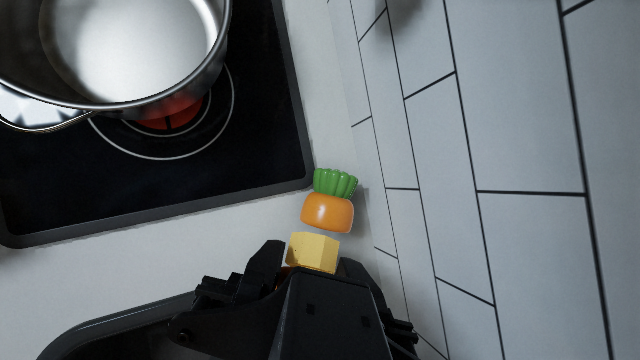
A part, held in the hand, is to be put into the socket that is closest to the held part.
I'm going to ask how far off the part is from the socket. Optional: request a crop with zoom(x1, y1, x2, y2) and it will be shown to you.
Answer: zoom(260, 190, 380, 310)
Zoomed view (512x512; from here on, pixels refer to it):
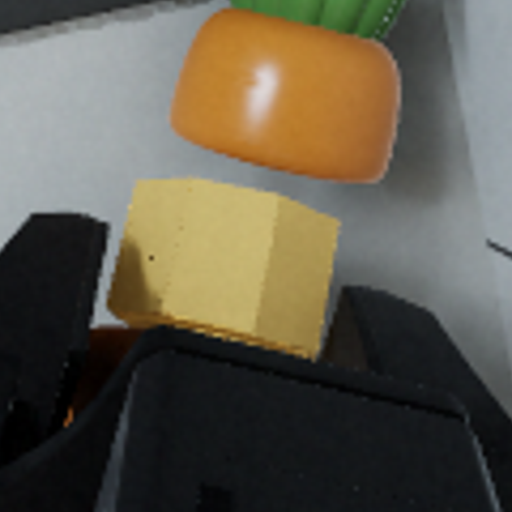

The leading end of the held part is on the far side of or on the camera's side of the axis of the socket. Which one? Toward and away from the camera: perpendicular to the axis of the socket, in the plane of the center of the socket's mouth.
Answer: Camera's side

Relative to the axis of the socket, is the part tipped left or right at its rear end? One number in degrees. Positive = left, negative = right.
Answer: -2

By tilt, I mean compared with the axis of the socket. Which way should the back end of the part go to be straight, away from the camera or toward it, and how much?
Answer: Away from the camera, 21 degrees.

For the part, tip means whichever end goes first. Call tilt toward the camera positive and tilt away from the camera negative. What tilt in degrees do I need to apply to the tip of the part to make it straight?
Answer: +21°
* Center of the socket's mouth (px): (273, 157)
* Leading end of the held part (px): (238, 209)
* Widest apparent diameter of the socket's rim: 189 px
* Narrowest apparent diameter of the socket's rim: 21 px
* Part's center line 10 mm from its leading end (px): (223, 279)
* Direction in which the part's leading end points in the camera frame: [0.20, -0.89, 0.41]
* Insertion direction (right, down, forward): [0.23, -0.97, 0.06]
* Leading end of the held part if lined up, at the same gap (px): (264, 195)
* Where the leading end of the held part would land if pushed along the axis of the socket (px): (248, 167)
